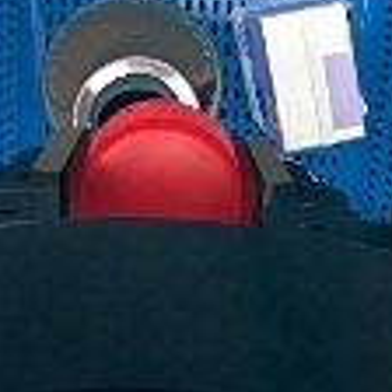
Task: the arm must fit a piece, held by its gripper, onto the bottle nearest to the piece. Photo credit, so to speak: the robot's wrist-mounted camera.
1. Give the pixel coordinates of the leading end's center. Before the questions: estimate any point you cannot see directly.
(161, 174)

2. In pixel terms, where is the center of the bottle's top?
(138, 133)

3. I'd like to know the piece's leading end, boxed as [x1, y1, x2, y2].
[85, 99, 237, 245]

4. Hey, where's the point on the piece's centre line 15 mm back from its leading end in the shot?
(161, 198)

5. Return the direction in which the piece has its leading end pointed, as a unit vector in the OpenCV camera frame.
[0.07, -0.35, 0.94]

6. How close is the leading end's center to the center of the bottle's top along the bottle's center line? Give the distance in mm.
Unclear from nearly end-on: about 16 to 35 mm. A side view would settle it.

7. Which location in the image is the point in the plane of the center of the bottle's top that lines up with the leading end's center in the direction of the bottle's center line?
(154, 140)
